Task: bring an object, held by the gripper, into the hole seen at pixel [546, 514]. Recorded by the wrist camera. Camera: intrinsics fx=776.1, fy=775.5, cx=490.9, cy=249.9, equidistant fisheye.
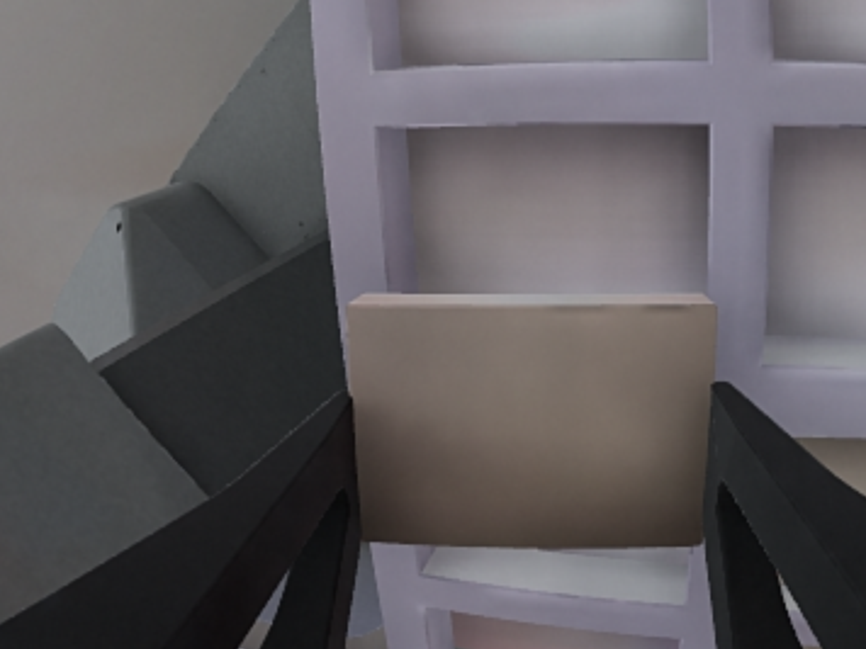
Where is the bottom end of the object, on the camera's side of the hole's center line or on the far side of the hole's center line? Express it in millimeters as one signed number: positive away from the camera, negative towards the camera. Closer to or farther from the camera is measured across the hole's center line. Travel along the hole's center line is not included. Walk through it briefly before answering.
Leading end at (532, 412), hole at (546, 514)
Gap along the axis ≈ 17.5 mm
Pushed straight in, it lands at (555, 366)
Its miss has a component of 139.7 px towards the camera
Scale that way ≈ 4.56 px/mm
Offset = 139.7 / 4.56 = 30.6 mm
Answer: -30.6

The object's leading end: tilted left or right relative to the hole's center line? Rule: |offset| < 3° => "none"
Left

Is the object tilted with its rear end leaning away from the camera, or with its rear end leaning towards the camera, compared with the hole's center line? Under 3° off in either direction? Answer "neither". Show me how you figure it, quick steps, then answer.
Leading end at (532, 412)
10 mm back along its center line: (530, 434)
If it were straight, that would be at (515, 444)
The difference has a component of 13.8 px towards the camera
At about 5.82 px/mm, that's 13.8 / 5.82 = 2.4 mm
Its rear end leans asin(2.4 / 10) = 14° that way, so its leading end points away from the camera
Answer: Towards

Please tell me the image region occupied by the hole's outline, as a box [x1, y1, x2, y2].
[399, 408, 701, 607]

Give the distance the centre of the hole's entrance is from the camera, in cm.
15.3 cm

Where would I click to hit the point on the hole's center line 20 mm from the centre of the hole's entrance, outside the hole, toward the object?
(520, 578)

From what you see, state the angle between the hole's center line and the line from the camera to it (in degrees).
38°

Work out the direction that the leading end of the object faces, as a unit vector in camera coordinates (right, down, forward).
[0.08, -0.10, 0.99]

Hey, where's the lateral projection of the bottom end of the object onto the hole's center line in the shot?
(524, 570)

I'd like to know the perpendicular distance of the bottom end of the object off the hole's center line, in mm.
32.0 mm
